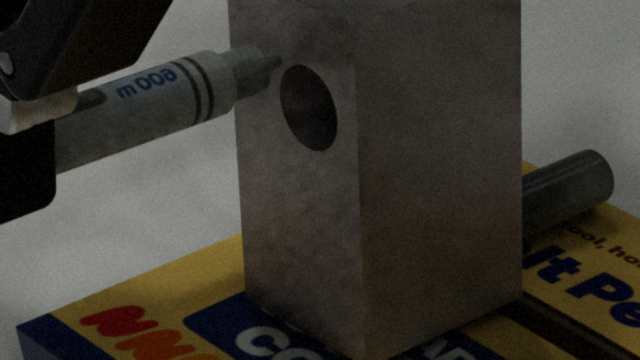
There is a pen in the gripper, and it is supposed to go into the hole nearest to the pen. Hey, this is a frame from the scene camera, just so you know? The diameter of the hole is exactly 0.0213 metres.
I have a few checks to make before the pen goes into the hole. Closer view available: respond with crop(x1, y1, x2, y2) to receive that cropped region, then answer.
crop(50, 0, 390, 340)
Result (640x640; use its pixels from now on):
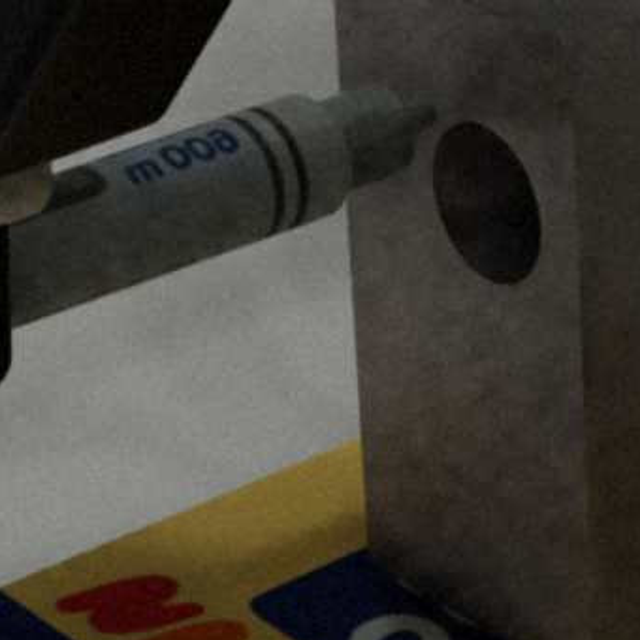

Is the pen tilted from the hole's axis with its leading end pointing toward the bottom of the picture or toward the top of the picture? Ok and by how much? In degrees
0°

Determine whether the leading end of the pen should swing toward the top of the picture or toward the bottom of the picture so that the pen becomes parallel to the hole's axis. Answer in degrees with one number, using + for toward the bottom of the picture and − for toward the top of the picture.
0

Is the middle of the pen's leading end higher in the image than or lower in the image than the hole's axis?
higher

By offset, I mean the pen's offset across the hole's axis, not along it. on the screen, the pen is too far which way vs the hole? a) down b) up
b

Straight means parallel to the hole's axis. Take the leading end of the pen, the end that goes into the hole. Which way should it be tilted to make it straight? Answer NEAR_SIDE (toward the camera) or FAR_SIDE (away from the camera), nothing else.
NEAR_SIDE

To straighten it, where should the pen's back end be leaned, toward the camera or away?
It should be leaned away from the camera.

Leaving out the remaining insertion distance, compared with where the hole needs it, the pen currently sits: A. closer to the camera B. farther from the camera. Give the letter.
B
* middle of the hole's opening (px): (486, 203)
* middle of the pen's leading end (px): (433, 112)
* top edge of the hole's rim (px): (456, 123)
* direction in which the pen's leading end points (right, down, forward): [0.76, -0.29, 0.58]
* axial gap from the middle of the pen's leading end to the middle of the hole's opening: 0.0016 m
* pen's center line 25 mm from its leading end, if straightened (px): (274, 169)
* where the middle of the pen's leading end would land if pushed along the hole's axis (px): (443, 108)
